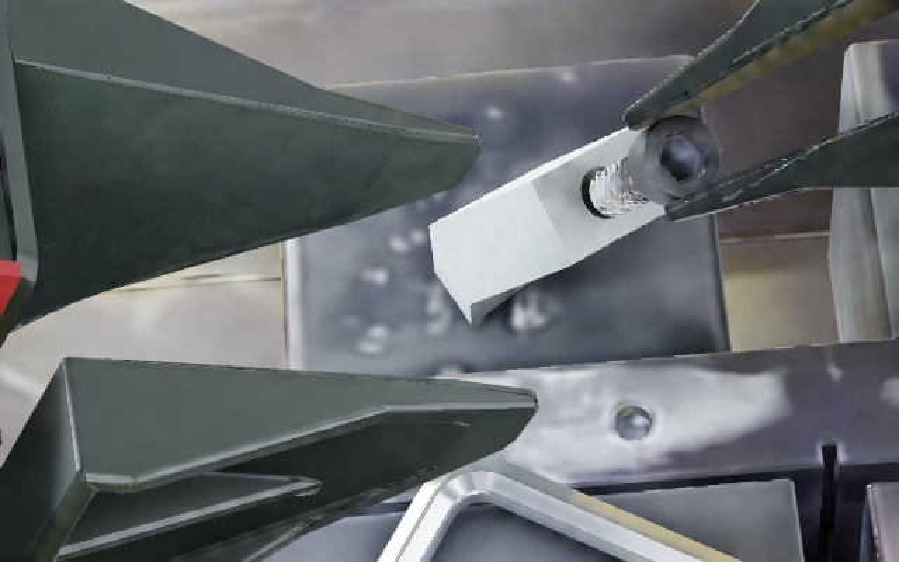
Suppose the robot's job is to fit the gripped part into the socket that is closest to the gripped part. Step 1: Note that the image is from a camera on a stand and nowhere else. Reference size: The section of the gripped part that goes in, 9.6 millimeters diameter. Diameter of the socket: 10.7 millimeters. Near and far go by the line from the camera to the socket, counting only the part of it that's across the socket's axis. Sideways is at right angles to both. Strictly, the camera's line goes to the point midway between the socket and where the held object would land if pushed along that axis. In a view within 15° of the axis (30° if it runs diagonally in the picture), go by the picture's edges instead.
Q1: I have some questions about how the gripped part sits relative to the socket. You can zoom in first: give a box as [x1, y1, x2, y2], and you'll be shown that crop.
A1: [550, 90, 740, 280]
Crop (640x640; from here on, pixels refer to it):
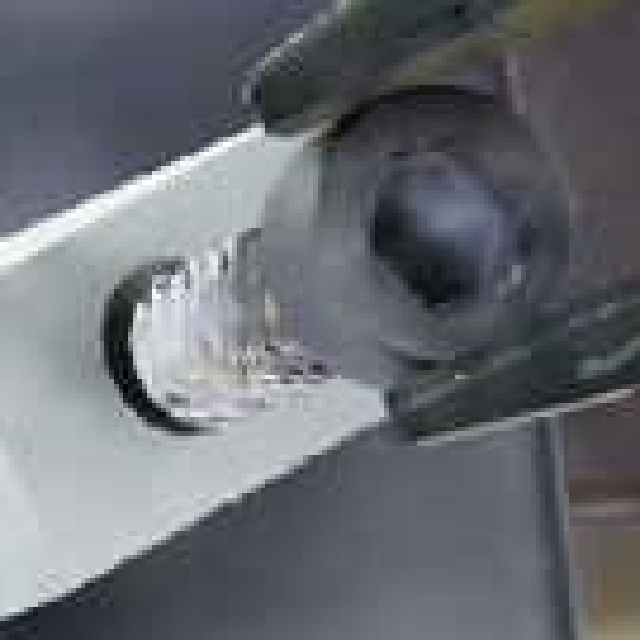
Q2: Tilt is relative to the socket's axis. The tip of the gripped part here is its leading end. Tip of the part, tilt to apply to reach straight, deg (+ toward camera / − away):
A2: 14°
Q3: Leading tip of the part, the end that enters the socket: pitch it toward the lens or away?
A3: Toward the lens
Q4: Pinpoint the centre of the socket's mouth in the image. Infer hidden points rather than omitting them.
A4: [181, 346]
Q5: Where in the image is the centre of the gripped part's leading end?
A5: [205, 346]
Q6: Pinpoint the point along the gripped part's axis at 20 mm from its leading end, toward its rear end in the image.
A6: [308, 294]
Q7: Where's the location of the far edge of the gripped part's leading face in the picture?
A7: [278, 315]
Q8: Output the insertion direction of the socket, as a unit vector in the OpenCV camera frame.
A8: [-0.46, 0.19, 0.87]
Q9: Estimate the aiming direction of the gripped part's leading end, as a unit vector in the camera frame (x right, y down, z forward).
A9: [-0.25, 0.12, 0.96]
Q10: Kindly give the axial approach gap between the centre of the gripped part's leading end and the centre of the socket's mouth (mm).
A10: 2
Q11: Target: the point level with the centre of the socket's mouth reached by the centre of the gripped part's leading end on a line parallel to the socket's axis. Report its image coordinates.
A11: [184, 355]
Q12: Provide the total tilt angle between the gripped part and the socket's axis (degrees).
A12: 14
